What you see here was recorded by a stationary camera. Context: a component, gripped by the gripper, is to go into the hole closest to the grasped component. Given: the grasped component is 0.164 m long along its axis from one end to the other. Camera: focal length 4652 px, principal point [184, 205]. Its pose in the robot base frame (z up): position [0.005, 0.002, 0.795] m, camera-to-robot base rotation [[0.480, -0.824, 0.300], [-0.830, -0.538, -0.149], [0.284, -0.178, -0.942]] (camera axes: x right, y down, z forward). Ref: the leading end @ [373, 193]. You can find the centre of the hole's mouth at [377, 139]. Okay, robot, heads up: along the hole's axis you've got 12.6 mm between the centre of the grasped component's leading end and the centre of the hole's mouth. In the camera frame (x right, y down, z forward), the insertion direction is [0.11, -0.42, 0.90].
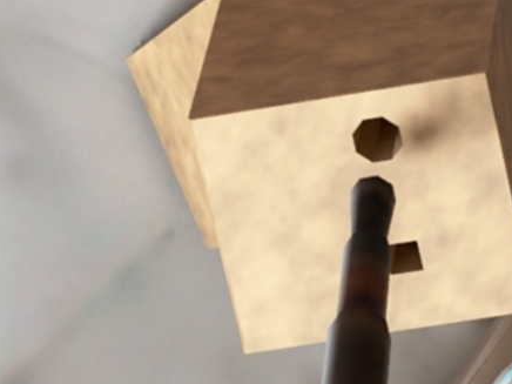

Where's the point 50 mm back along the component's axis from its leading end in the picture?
[358, 344]
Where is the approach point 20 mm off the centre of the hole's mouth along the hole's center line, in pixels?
[367, 195]
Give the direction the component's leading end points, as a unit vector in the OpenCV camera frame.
[0.08, -0.42, 0.90]
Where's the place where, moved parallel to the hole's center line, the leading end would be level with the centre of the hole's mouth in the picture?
[379, 158]
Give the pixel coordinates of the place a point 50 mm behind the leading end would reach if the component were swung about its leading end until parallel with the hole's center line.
[346, 344]
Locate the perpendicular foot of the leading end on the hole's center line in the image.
[371, 174]
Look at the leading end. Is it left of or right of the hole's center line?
right
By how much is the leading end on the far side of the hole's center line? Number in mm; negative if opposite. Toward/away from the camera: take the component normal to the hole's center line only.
3.0
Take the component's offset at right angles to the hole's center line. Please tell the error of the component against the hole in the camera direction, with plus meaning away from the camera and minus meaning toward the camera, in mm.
+3.0 mm
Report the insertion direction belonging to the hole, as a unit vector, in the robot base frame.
[0.67, 0.00, -0.74]
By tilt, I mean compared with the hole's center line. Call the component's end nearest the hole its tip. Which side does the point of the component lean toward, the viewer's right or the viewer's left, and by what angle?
The viewer's left, 1.9°
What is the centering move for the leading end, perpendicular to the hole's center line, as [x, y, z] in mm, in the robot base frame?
[1.7, 2.0, 1.6]
